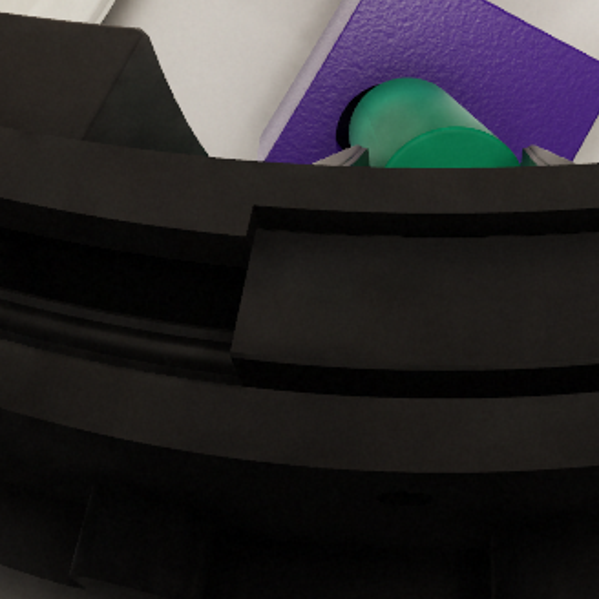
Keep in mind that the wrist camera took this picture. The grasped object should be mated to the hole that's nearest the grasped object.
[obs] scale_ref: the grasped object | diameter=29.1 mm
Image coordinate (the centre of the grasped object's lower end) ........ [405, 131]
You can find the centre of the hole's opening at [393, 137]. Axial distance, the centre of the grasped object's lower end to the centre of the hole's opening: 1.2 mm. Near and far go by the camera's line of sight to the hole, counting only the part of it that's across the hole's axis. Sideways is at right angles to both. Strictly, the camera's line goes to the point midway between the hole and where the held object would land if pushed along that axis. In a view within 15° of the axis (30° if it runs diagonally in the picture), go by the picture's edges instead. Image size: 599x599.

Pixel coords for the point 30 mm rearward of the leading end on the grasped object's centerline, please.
[425, 161]

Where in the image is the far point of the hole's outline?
[422, 183]

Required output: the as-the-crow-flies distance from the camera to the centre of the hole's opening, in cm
21.6 cm

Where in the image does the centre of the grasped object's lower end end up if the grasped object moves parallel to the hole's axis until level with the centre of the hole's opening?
[404, 130]

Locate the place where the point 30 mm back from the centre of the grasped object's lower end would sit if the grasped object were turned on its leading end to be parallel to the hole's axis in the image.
[424, 160]

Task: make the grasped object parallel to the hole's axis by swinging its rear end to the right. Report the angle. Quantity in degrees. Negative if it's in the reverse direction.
0

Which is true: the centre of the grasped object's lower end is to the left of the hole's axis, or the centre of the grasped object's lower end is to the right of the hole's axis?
right

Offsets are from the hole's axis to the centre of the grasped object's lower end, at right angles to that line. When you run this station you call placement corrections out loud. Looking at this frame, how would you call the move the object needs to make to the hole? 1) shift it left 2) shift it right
1
